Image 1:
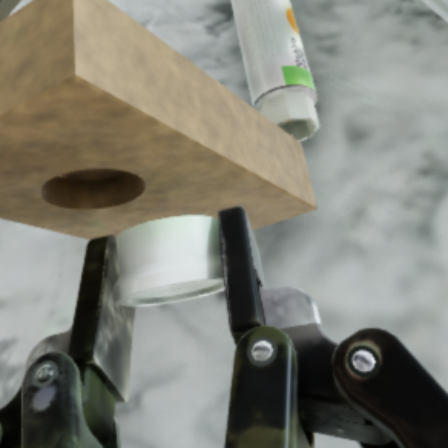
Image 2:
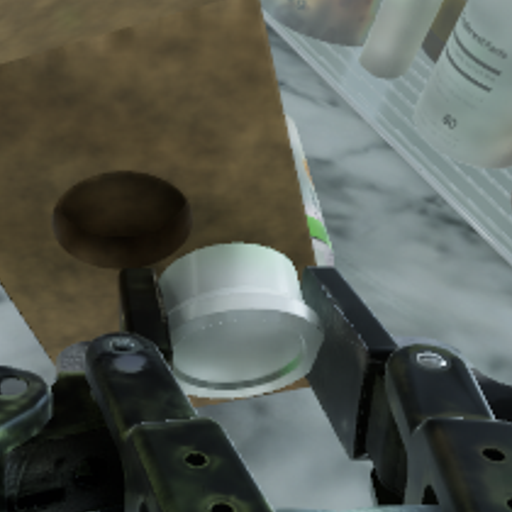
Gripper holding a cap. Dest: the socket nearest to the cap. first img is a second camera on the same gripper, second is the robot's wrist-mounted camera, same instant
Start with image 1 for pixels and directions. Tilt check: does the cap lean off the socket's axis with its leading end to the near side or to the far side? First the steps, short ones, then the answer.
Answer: If it were straight, the cap would be seen about 72° from end-on
It's seen about 76° from end-on
Its rear end leans 76 - 72 = 4° to the far side, so its leading end points to the near side
Final answer: Near side
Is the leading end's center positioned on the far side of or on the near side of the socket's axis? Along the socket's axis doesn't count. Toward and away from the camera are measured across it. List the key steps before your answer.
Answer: Image 1: leading end at (168, 231), socket at (93, 190)
Image 2: leading end at (225, 285), socket at (122, 223)
Let g be the gap along the axis, d the offset away from image 1's camera, and s the offset to the right in image 1
s ≈ 20.2 mm
In image 1 it looks 12.5 mm out along the axis: 0.92 g + 0.38 d - 0.02 s = 12.5
In image 2 it looks 20.9 mm across the axis (right is positive): -0.38 d + 0.92 s = 20.9
Solving: g = 16.5 mm, d = -6.1 mm
Final answer: Near side
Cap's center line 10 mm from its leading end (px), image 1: (173, 267)
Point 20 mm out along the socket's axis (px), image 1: (96, 257)
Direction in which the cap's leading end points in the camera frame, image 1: [-0.17, -0.89, 0.42]
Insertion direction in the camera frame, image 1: [-0.13, -0.86, 0.49]
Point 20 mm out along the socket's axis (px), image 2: (124, 295)
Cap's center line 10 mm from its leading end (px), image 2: (232, 326)
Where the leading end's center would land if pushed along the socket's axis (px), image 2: (217, 227)
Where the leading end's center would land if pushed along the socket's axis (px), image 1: (162, 176)
